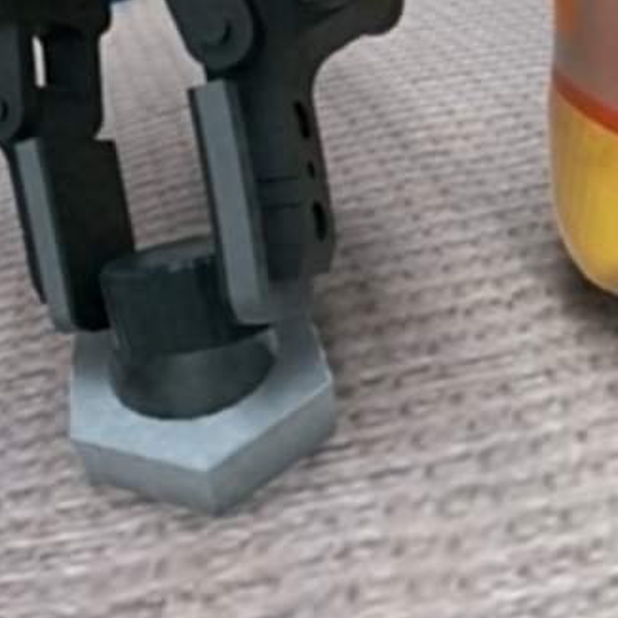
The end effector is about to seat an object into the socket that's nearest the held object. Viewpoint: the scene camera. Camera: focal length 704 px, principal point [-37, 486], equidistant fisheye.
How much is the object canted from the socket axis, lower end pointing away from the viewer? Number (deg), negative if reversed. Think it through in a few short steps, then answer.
If it were straight, the object would be seen about 51° from end-on
It's seen about 76° from end-on
Its back end leans 76 - 51 = 25° away from the viewer, so its lower end points toward the viewer
Answer: -25

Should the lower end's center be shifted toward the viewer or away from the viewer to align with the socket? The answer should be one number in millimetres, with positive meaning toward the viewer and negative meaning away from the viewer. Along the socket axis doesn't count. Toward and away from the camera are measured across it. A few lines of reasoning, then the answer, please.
Lower end at [198, 328], socket at [190, 354]
Gap along the axis ≈ 8.0 mm
Pushed straight in, it lands at [207, 359]
Its miss has a component of 9.0 px toward the viewer
Scale that way ≈ 3.41 px/mm
Offset = 9.0 / 3.41 = 2.6 mm
Answer: -2.6
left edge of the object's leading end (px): [116, 345]
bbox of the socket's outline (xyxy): [107, 298, 277, 420]
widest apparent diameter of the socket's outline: 173 px
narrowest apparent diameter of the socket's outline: 117 px
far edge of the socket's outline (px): [175, 303]
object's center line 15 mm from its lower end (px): [180, 249]
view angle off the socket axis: 49°
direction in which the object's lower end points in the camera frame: [0.30, 0.88, 0.37]
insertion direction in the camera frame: [0.44, 0.60, 0.67]
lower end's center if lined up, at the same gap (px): [180, 324]
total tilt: 25°
